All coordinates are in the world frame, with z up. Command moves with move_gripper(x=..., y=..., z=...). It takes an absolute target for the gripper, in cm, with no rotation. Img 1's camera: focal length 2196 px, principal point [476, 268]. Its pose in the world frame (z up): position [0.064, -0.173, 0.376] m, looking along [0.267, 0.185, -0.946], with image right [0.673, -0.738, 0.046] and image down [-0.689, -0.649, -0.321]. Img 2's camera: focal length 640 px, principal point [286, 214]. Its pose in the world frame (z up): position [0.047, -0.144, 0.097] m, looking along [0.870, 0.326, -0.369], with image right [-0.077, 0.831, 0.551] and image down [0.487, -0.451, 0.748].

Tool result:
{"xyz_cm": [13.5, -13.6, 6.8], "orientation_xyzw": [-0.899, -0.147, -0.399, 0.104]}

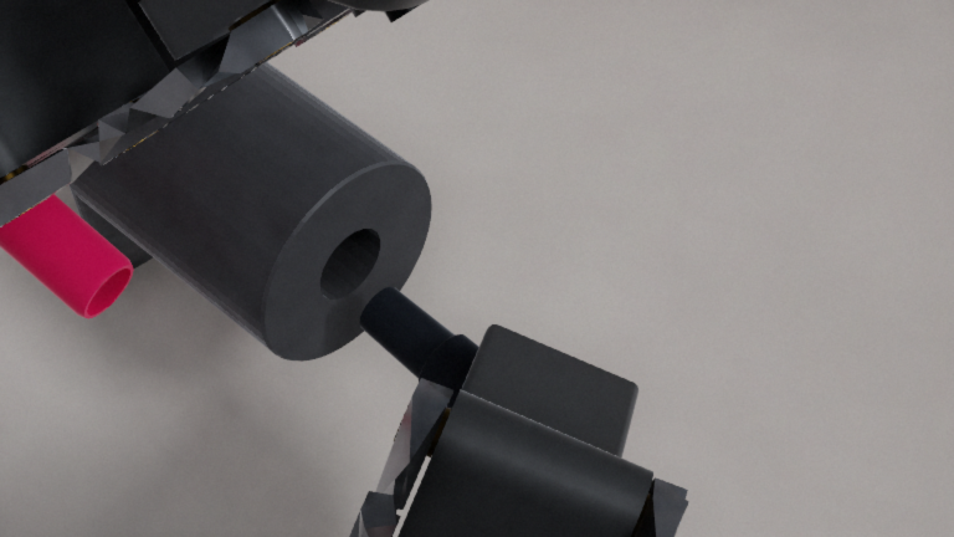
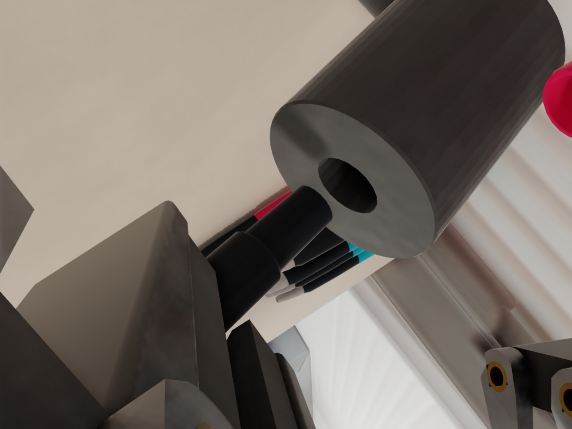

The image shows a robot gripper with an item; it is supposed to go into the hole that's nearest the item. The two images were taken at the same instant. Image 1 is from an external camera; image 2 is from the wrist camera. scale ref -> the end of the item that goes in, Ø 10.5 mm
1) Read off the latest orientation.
[-0.899, -0.147, -0.399, 0.104]

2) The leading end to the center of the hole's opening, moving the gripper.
move_gripper(x=13.7, y=-12.8, z=6.7)

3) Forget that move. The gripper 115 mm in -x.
move_gripper(x=2.0, y=-13.6, z=6.8)
